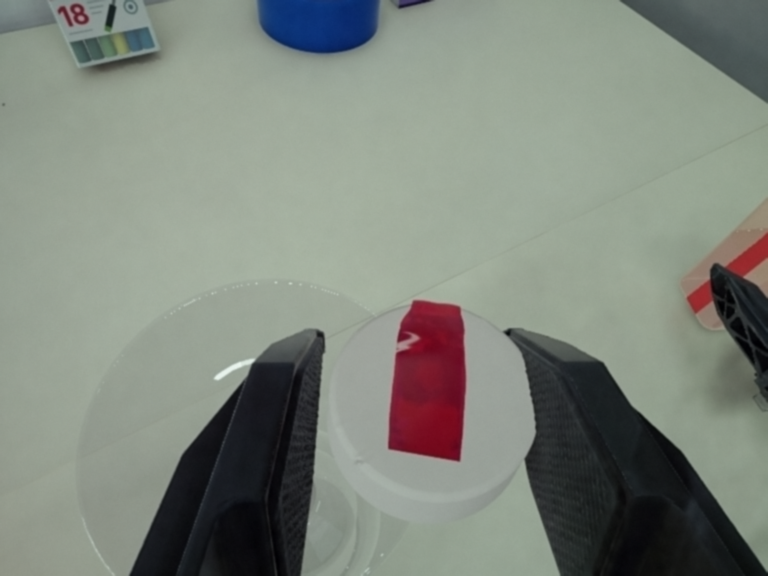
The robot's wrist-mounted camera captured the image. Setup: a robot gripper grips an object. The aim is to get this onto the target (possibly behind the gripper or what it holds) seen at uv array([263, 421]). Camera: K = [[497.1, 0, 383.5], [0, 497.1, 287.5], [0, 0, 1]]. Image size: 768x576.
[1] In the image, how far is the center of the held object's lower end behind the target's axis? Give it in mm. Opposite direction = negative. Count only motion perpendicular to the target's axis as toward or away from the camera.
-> 2.8
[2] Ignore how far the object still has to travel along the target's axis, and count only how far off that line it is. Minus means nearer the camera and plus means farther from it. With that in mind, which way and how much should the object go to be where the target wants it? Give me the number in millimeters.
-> -2.8 mm
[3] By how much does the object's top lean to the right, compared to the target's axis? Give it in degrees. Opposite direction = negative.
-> -4
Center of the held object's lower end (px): [426, 416]
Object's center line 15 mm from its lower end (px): [434, 387]
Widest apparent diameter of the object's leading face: 201 px
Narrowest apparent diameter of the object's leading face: 189 px
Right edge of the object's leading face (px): [525, 421]
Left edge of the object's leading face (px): [327, 411]
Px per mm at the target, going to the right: 5.0
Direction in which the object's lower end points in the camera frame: [-0.03, 0.56, 0.83]
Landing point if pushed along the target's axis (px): [424, 420]
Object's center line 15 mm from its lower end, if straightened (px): [440, 389]
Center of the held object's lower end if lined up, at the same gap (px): [262, 417]
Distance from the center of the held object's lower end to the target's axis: 32.9 mm
